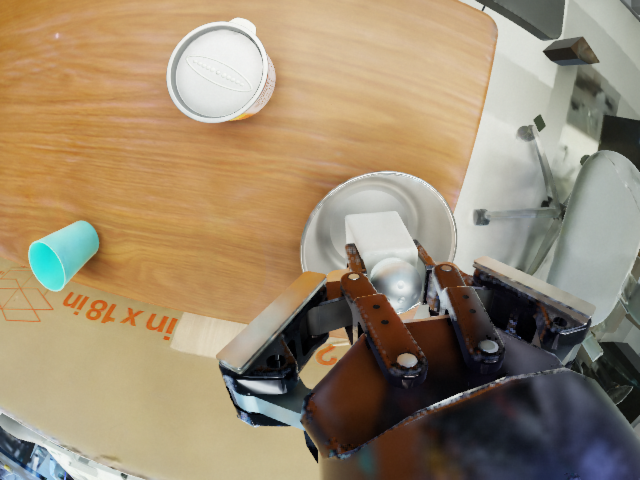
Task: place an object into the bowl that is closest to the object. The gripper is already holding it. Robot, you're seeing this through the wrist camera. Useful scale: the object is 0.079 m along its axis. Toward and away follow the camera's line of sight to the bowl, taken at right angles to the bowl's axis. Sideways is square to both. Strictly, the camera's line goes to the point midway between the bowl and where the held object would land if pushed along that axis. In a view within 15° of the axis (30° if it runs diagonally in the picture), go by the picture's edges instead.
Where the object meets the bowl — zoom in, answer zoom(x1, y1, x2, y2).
zoom(140, 70, 520, 450)
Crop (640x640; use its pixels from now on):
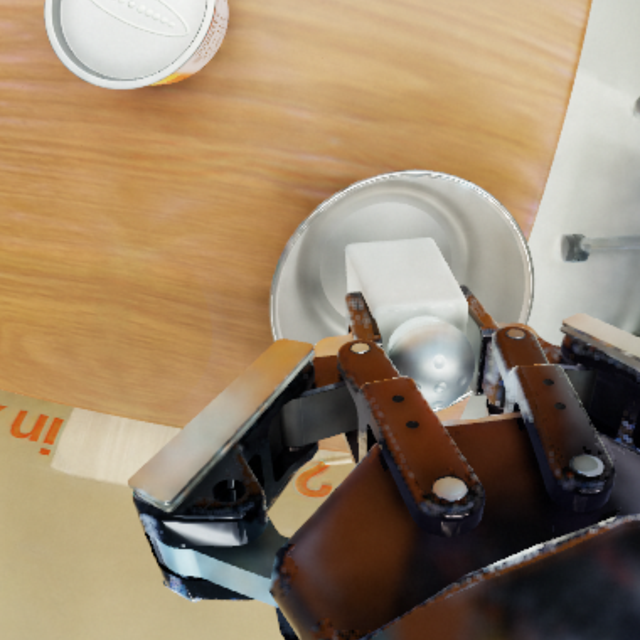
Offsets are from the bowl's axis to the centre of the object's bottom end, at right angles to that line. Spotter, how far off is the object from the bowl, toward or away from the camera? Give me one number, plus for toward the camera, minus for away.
+18.6 mm
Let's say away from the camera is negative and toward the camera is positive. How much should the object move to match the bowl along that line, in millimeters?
-18.6 mm
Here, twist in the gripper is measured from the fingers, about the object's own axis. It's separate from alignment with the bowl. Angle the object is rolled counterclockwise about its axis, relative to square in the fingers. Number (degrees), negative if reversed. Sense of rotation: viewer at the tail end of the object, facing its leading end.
1
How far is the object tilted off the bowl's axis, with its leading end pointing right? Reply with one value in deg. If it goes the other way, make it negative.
1
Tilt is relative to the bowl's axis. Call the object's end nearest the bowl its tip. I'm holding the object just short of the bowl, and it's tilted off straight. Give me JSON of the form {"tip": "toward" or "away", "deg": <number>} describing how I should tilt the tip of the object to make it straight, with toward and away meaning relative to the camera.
{"tip": "toward", "deg": 2}
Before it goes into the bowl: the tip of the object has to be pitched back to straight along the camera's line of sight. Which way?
Toward the lens
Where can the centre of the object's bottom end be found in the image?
(390, 282)
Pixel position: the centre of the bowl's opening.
(409, 309)
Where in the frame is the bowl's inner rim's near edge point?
(347, 194)
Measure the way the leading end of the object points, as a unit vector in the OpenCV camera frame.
[-0.01, -0.36, 0.93]
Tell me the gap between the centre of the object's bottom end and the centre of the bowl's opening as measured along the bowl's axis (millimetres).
6.7 mm
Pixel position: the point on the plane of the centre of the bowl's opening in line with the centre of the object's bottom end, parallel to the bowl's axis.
(387, 276)
